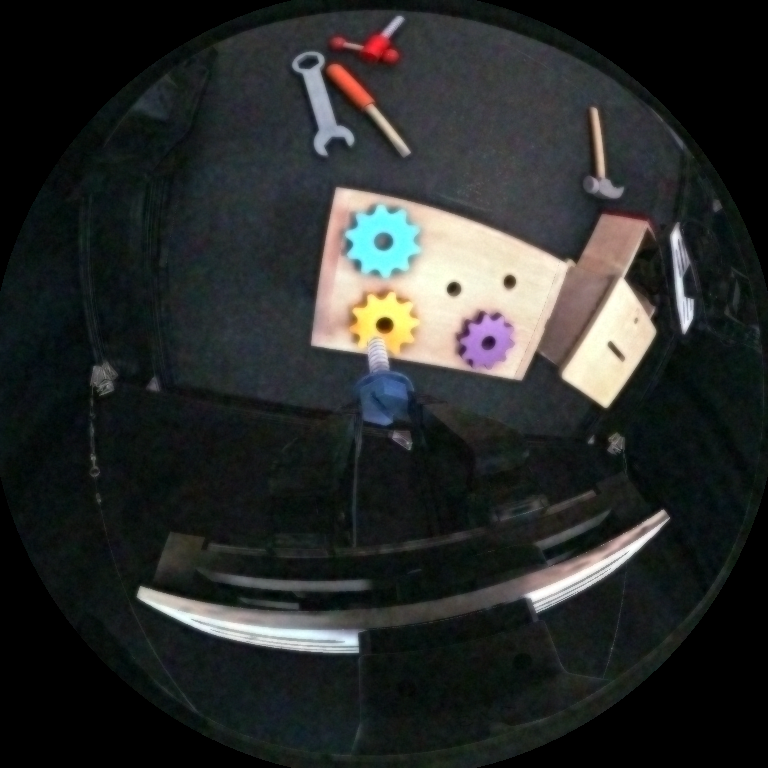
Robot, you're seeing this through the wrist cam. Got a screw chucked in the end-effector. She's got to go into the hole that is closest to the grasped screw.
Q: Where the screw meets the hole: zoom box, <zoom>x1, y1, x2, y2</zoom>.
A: <zoom>320, 300, 420, 400</zoom>
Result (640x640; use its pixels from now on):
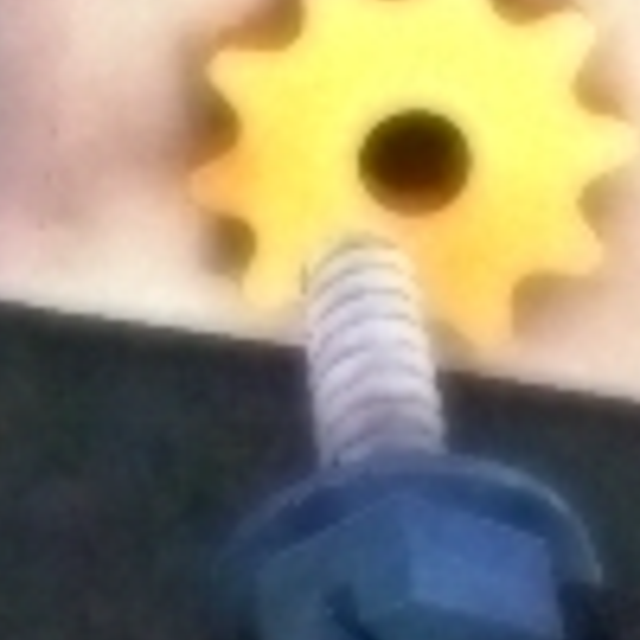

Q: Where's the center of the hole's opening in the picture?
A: (414, 164)

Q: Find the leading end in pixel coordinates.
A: (351, 270)

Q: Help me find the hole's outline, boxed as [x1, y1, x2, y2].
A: [358, 110, 470, 216]

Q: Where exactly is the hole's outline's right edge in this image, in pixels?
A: (470, 154)

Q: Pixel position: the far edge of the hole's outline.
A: (423, 215)

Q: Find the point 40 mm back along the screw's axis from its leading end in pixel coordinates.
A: (387, 541)

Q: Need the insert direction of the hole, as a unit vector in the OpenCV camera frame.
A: [-0.08, -0.54, 0.84]

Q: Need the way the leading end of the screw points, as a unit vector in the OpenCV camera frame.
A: [-0.10, -0.72, 0.69]

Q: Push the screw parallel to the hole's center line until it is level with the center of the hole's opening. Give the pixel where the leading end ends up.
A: (341, 188)

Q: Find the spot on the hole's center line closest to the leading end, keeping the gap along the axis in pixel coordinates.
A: (434, 242)

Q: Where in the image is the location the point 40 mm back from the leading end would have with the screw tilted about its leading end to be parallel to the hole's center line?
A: (376, 457)

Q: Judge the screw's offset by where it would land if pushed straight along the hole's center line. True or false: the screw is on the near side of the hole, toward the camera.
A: False

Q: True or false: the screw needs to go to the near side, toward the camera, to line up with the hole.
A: True

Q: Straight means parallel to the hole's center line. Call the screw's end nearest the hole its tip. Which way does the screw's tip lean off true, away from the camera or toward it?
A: Toward

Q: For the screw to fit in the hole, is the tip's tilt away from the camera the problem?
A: No
